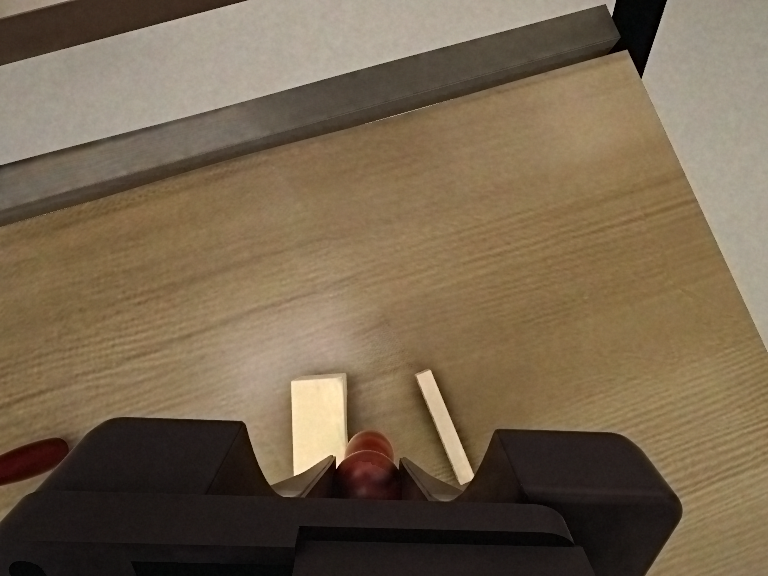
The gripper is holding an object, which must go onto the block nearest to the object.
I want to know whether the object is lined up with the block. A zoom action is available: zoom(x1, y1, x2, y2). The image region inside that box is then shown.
zoom(220, 276, 520, 576)
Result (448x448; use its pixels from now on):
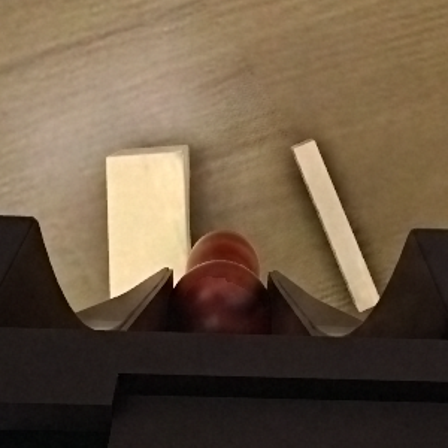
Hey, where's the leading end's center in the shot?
(223, 266)
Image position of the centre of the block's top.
(147, 240)
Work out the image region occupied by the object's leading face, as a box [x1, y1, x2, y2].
[187, 228, 259, 304]
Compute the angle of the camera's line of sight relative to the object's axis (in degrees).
15°
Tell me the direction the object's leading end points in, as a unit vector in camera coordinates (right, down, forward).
[-0.02, 0.16, 0.99]
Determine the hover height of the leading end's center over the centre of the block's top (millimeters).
16 mm
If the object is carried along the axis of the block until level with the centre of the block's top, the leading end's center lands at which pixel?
(223, 253)
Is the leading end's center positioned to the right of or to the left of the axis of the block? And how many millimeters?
Right, 28 mm
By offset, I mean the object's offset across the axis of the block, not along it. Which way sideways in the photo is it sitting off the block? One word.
right
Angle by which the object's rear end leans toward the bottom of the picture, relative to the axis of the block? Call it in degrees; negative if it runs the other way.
-1
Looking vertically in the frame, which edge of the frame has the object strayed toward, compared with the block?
The bottom edge
